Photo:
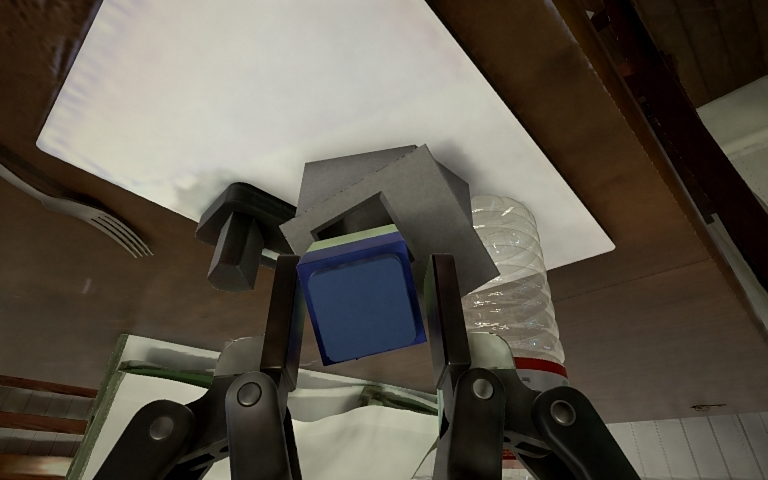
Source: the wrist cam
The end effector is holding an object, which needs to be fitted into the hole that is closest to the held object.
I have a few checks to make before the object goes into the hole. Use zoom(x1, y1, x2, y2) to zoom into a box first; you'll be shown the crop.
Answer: zoom(220, 150, 540, 470)
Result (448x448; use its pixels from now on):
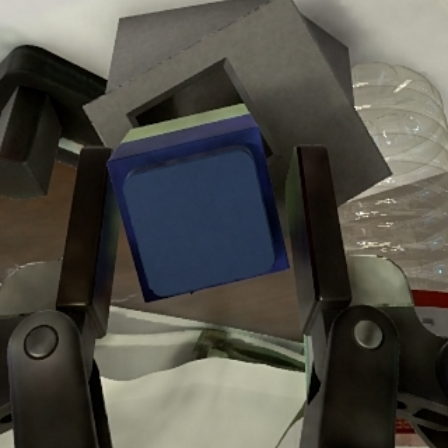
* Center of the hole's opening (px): [205, 135]
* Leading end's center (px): [200, 171]
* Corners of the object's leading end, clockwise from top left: [129, 129], [244, 102], [268, 212], [158, 238]
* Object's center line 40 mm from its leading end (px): [200, 219]
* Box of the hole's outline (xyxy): [125, 56, 284, 215]
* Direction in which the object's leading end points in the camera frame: [-0.05, -0.17, 0.98]
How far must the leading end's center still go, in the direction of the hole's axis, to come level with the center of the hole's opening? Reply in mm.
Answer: Hard to tell from nearly end-on: roughly 0 to 17 mm. A side view would settle it.
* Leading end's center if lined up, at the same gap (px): [205, 135]
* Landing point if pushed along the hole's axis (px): [200, 170]
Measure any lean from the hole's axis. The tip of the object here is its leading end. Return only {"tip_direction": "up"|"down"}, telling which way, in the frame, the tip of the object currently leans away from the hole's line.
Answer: {"tip_direction": "up"}
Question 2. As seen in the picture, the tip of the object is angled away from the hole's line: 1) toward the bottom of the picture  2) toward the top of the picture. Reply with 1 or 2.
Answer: 2
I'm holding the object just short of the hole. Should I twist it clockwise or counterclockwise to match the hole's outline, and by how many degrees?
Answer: Counterclockwise, 17 degrees.
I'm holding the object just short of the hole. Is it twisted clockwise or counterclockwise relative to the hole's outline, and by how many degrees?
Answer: Clockwise, 17 degrees.
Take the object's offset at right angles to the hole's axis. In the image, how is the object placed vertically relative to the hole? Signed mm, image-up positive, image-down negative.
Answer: -10.0 mm
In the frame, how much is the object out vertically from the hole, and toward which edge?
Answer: 10.0 mm, toward the bottom edge
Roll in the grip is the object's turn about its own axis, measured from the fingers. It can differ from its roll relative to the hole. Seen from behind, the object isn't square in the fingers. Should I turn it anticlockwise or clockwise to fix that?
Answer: clockwise
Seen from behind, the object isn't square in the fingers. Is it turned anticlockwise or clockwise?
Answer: anticlockwise
